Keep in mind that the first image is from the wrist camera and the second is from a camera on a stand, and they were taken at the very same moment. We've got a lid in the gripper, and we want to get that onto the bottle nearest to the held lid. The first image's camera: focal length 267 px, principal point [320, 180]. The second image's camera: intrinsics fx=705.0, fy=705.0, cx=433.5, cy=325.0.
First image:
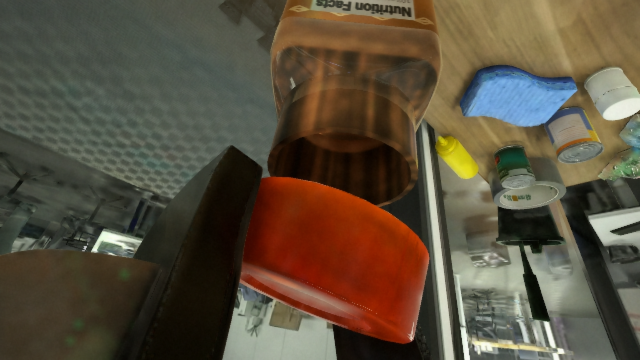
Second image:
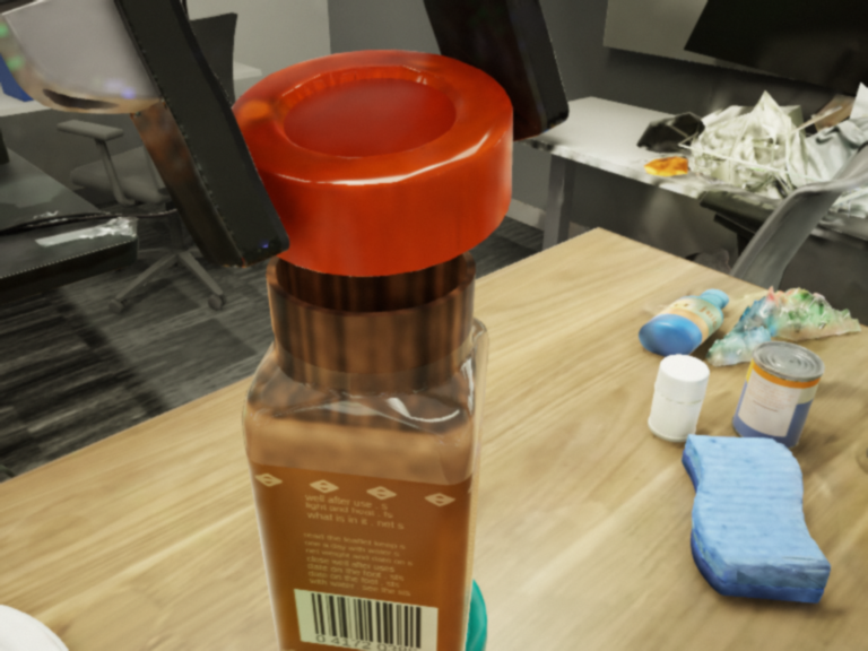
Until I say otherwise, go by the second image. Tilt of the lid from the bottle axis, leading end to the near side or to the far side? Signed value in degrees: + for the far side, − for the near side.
13
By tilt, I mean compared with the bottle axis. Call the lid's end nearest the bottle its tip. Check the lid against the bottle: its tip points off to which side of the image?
Right
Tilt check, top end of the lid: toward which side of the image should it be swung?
Right
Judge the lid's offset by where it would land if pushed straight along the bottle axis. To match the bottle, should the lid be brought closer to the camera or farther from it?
Farther
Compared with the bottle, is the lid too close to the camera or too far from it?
Too close
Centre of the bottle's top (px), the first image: [339, 178]
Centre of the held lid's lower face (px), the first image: [326, 234]
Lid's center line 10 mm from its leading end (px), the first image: [311, 277]
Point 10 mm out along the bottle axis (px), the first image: [336, 214]
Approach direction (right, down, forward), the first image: [0.12, -0.85, 0.51]
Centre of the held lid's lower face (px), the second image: [377, 191]
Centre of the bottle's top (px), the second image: [371, 265]
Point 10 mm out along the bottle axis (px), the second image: [369, 213]
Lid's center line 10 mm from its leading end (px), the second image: [371, 138]
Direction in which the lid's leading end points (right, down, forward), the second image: [0.03, 0.71, 0.70]
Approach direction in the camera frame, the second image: [-0.01, 0.85, 0.52]
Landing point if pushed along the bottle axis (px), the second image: [379, 269]
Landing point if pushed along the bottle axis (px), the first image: [332, 181]
